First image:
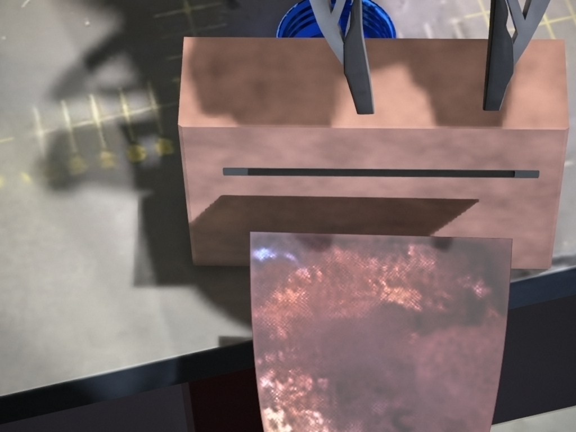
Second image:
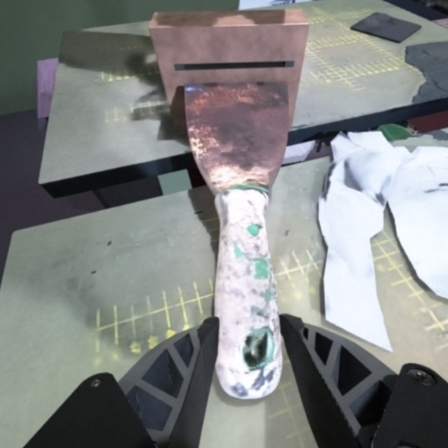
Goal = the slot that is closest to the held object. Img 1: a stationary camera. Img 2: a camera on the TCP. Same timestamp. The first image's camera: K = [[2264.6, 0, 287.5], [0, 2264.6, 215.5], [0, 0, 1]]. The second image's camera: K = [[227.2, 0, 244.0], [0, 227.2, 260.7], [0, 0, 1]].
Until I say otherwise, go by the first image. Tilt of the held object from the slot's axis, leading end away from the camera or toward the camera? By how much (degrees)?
11 deg toward
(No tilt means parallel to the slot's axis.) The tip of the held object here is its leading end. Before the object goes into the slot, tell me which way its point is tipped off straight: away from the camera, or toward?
Toward
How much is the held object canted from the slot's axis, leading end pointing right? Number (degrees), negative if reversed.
1
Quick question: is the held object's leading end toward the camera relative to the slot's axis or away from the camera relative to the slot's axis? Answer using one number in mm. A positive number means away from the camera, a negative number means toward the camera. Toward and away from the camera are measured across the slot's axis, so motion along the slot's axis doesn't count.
3.2
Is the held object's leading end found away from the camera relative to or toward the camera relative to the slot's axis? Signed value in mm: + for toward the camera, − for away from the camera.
-3.2
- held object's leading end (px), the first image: [380, 234]
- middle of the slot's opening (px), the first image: [380, 172]
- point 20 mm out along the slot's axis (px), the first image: [380, 226]
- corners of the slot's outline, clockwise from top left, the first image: [246, 168], [515, 170], [514, 177], [247, 175]
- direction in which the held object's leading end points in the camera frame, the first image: [0.04, -0.92, 0.40]
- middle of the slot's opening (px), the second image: [234, 65]
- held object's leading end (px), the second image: [236, 82]
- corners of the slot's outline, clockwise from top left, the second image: [183, 64], [285, 61], [284, 66], [184, 69]
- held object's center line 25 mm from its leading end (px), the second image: [237, 105]
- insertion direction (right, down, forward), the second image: [-0.06, -0.86, 0.50]
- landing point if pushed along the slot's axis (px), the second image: [235, 70]
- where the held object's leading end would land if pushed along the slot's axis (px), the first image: [381, 178]
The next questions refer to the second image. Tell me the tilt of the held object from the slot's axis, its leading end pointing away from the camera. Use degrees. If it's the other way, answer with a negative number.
-11
